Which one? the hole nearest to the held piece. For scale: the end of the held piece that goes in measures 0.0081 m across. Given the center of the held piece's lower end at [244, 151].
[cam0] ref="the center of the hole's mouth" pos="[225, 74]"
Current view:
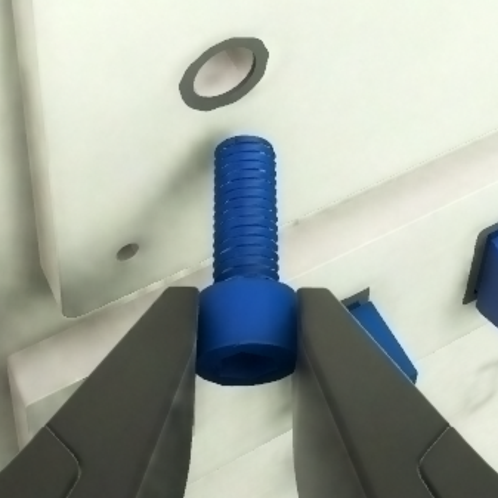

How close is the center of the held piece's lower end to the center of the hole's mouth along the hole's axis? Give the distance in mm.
5.4 mm
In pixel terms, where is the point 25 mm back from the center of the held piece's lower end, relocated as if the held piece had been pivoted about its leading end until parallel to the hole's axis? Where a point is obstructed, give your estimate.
[340, 301]
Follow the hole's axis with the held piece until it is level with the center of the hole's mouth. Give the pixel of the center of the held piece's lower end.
[227, 123]
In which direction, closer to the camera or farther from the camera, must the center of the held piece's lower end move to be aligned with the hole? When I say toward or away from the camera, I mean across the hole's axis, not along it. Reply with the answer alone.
Closer
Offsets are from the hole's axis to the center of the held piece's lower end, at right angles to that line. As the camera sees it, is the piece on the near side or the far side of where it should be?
the far side
